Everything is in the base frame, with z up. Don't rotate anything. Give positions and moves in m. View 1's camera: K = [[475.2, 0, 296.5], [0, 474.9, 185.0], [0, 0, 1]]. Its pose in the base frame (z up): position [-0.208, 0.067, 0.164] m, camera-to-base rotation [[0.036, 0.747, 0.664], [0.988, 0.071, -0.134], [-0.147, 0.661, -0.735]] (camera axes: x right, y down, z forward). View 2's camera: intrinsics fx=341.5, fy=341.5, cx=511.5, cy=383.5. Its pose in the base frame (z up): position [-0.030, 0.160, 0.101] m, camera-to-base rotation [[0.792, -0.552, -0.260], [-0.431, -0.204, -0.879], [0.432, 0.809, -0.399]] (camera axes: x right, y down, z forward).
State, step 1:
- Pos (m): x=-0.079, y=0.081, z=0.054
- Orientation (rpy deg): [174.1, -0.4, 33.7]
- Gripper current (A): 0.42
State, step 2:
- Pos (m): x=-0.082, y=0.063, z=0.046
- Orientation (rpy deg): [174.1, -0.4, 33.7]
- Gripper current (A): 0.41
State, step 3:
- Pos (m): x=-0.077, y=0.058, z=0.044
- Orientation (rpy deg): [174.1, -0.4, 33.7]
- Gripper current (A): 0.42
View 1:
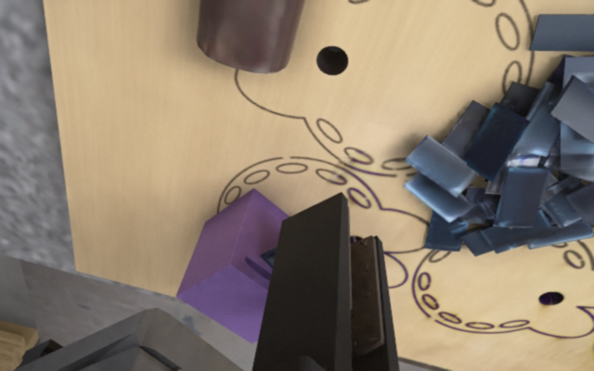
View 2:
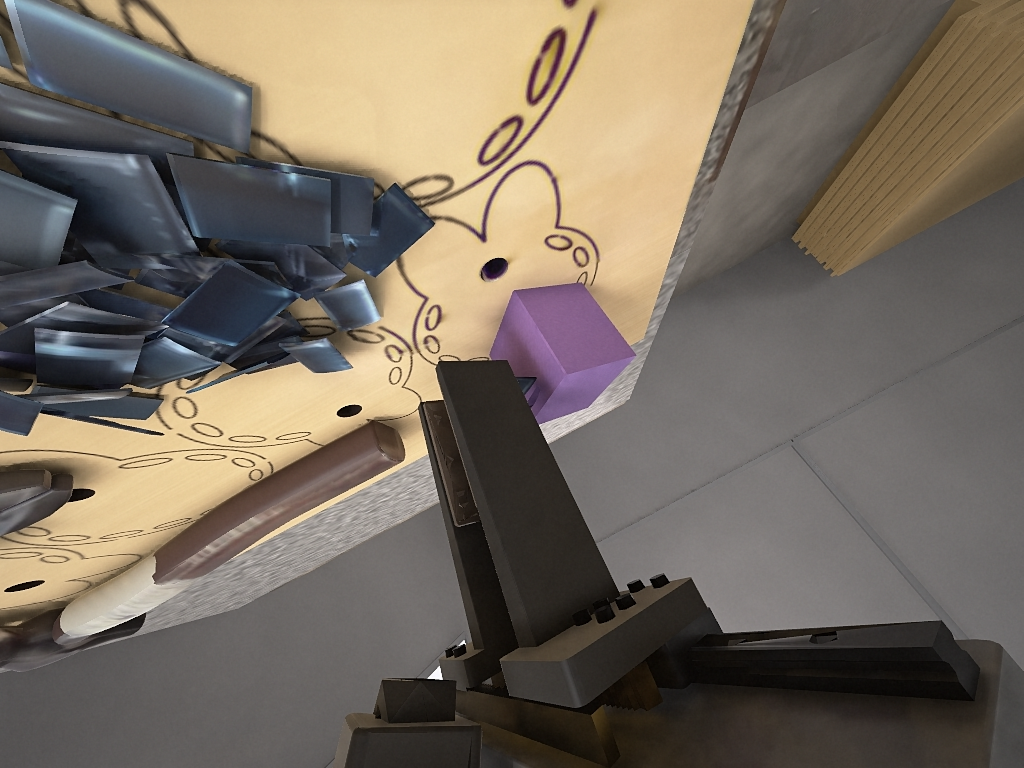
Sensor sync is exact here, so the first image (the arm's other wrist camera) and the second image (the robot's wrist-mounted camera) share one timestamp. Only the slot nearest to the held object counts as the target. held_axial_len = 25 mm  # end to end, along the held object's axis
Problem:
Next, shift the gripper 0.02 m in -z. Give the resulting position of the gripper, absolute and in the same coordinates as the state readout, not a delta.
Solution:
x=-0.077, y=0.058, z=0.024
